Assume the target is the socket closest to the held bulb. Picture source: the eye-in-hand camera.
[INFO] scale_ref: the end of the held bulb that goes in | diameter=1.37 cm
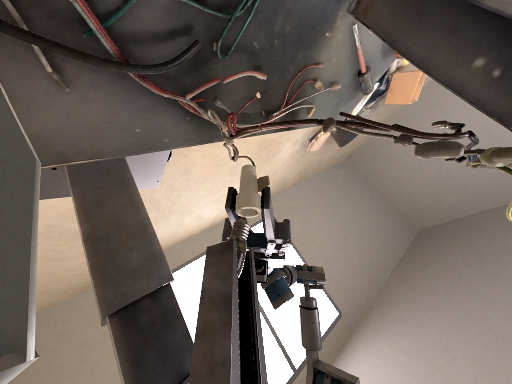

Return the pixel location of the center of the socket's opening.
(248, 212)
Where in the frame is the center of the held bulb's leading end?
(243, 219)
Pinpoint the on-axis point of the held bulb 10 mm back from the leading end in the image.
(240, 230)
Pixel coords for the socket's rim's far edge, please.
(248, 216)
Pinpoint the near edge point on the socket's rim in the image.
(248, 208)
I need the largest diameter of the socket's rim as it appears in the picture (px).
19
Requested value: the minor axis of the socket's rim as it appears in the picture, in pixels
8
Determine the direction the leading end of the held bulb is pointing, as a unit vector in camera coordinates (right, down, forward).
[0.21, -0.85, 0.49]
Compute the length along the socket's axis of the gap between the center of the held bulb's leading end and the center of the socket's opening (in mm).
5.1
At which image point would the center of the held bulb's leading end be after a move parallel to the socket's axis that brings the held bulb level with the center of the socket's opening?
(243, 213)
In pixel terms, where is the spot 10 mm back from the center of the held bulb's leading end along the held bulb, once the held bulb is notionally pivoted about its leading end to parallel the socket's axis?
(243, 230)
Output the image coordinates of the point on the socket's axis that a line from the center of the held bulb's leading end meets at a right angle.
(248, 218)
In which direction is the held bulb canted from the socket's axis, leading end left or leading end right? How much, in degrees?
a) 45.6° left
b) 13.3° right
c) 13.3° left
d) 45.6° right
b
